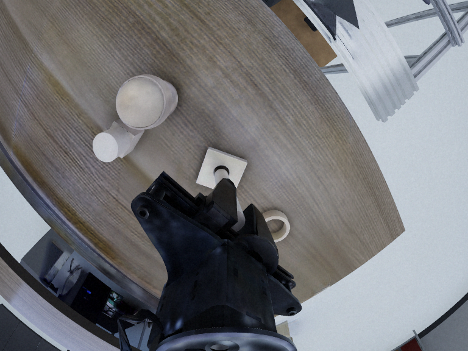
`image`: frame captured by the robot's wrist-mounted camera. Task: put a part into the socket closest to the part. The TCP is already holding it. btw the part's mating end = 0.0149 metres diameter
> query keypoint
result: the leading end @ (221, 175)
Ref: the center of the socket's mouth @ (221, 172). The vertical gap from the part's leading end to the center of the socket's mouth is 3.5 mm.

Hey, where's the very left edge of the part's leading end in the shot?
(214, 174)
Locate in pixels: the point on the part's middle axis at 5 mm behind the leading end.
(221, 176)
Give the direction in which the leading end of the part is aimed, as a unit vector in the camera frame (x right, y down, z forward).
[-0.13, -0.23, 0.96]
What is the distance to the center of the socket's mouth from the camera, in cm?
25.0 cm
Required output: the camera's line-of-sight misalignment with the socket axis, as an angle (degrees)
21
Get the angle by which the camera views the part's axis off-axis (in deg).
14
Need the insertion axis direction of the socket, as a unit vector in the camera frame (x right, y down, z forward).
[-0.01, -0.37, 0.93]
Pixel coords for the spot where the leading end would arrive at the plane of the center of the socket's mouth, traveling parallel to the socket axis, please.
(221, 174)
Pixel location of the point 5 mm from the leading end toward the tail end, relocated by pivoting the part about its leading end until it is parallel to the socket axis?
(221, 177)
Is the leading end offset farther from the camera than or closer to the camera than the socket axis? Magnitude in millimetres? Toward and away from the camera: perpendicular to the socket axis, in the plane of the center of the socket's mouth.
1.7 mm farther
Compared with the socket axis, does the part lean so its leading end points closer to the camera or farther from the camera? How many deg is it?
Unclear from this view: somewhere between 7° closer and 21° farther. I'd look again from closer, or from another side.
